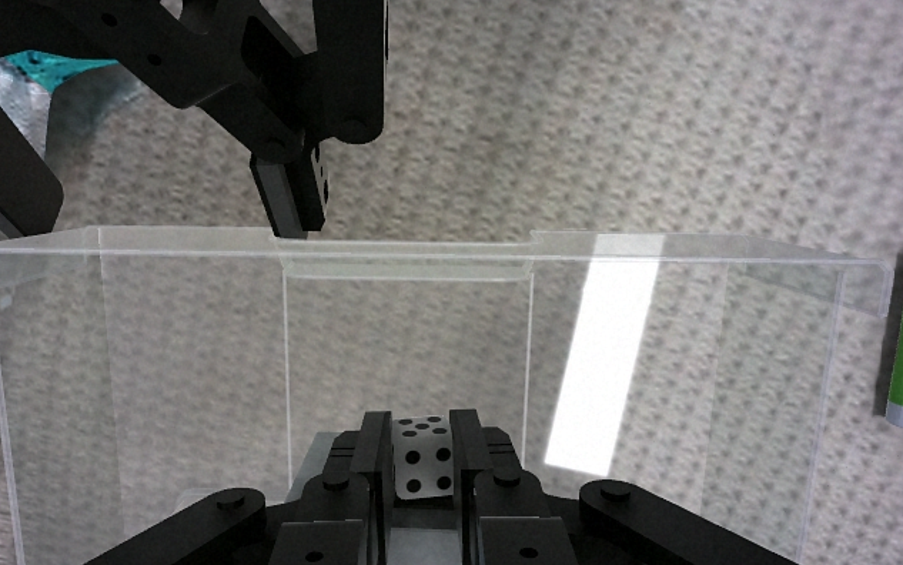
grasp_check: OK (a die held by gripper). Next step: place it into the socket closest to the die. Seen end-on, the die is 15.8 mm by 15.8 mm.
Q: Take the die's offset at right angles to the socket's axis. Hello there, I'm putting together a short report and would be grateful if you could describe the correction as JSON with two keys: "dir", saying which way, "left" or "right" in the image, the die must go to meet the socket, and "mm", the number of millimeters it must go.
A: {"dir": "right", "mm": 1.6}
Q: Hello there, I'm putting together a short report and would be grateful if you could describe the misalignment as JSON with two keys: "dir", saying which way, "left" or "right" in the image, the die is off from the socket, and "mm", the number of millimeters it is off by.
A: {"dir": "left", "mm": 1.6}
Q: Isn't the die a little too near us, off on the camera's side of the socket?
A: Yes
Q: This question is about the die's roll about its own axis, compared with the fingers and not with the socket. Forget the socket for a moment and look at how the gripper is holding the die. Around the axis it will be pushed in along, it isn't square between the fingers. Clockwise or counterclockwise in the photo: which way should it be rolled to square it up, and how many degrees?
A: clockwise, 9 degrees
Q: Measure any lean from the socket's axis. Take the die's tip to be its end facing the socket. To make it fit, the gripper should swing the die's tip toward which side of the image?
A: Left
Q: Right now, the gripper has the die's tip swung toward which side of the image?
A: Right
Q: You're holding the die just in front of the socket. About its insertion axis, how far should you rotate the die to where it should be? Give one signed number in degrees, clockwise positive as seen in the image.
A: +10°
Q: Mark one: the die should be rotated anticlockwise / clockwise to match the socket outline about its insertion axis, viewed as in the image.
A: clockwise
